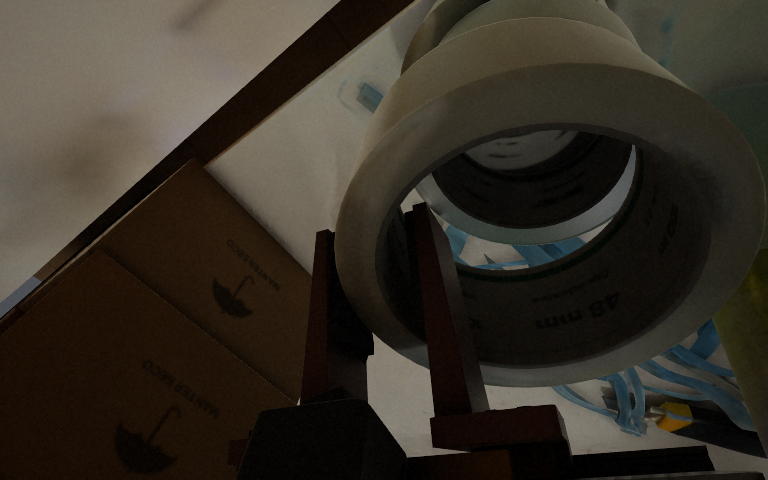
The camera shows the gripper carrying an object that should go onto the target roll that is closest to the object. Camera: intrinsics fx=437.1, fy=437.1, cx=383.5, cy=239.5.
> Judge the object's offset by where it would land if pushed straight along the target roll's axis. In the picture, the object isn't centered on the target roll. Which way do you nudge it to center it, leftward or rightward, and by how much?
Rightward, 4 mm

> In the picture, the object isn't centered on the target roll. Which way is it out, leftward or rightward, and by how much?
Leftward, 4 mm

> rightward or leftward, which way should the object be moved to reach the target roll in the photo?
rightward

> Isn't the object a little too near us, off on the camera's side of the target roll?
Yes

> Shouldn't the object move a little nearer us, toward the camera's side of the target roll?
No

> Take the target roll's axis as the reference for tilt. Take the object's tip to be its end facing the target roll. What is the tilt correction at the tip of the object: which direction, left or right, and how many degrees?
Right, 9°

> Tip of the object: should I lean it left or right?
Right.

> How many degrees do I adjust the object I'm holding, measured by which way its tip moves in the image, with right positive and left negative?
9°

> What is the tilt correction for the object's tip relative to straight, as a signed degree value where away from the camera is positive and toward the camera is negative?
-3°

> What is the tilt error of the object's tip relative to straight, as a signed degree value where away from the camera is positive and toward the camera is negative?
+3°

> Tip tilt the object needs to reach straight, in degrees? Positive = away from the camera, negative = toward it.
-3°
